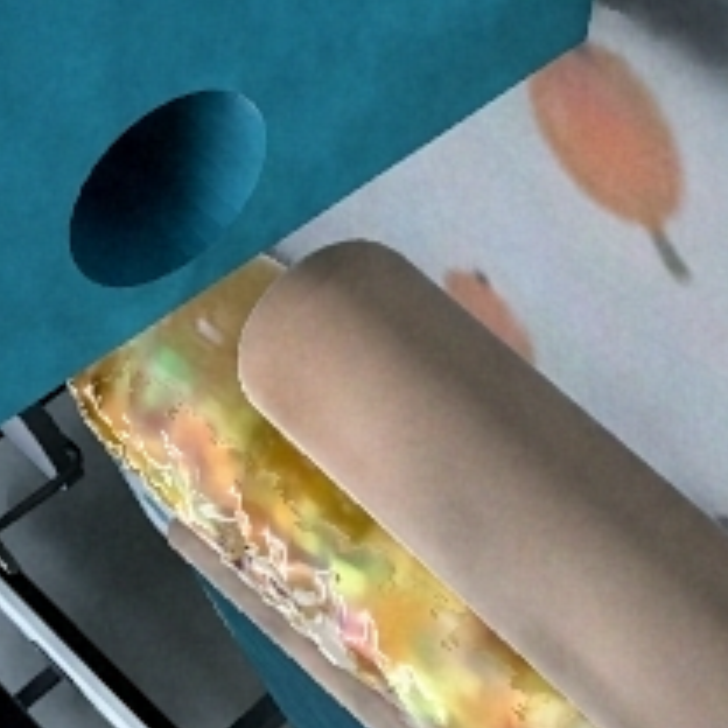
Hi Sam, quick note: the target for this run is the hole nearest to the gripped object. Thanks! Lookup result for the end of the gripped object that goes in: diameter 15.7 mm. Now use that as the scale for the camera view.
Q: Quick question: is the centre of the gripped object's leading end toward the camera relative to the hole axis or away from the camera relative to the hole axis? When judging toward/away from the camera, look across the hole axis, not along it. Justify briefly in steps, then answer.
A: Leading end at (292, 297), hole at (172, 191)
Gap along the axis ≈ 9.0 mm
Pushed straight in, it lands at (213, 228)
Its miss has a component of 55.3 px away from the camera
Scale that way ≈ 7.58 px/mm
Offset = 55.3 / 7.58 = 7.3 mm
Final answer: Away
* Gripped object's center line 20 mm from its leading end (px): (476, 462)
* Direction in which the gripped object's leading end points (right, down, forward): [-0.74, -0.61, 0.29]
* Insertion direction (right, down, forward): [-0.74, -0.61, 0.27]
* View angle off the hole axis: 56°
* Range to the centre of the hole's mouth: 11.3 cm
